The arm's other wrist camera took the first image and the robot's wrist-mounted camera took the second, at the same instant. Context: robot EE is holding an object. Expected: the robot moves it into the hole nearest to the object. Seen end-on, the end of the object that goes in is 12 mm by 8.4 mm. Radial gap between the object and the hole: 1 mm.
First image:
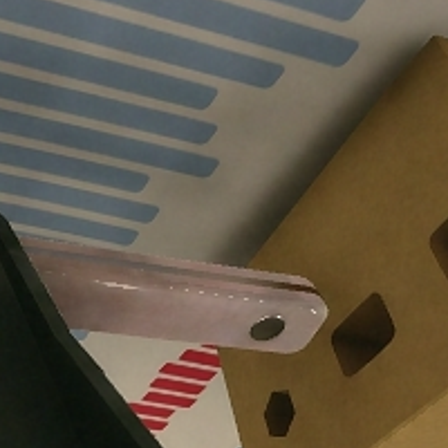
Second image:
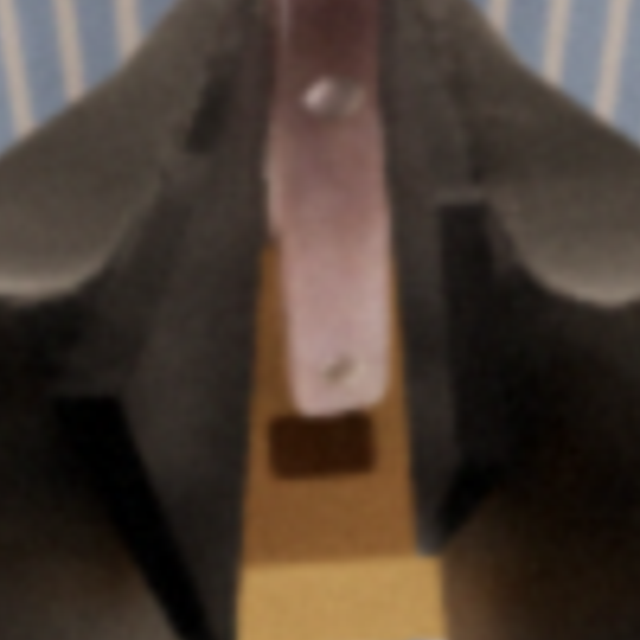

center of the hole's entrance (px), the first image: x=361, y=335
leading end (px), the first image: x=315, y=318
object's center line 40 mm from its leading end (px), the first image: x=96, y=290
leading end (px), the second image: x=335, y=395
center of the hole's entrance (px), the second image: x=322, y=445
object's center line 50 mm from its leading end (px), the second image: x=326, y=118
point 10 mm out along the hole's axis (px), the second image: x=321, y=399
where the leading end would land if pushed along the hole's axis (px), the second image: x=336, y=443
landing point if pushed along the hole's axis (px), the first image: x=368, y=328
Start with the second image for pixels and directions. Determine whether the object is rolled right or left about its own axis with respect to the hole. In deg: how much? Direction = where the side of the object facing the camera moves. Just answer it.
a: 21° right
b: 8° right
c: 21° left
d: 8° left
b
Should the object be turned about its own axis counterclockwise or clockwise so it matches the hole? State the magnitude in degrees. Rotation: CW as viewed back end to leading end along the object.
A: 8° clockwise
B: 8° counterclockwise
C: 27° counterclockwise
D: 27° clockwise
A
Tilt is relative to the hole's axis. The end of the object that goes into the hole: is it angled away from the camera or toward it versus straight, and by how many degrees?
Away from the camera, 4°
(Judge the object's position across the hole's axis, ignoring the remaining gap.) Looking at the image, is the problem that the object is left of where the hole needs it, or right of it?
It's right of it.
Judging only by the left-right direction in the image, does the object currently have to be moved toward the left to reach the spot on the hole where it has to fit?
Yes
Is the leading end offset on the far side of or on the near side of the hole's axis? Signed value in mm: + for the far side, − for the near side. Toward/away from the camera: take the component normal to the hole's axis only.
0.3
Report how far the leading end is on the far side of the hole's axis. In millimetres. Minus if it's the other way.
0.3
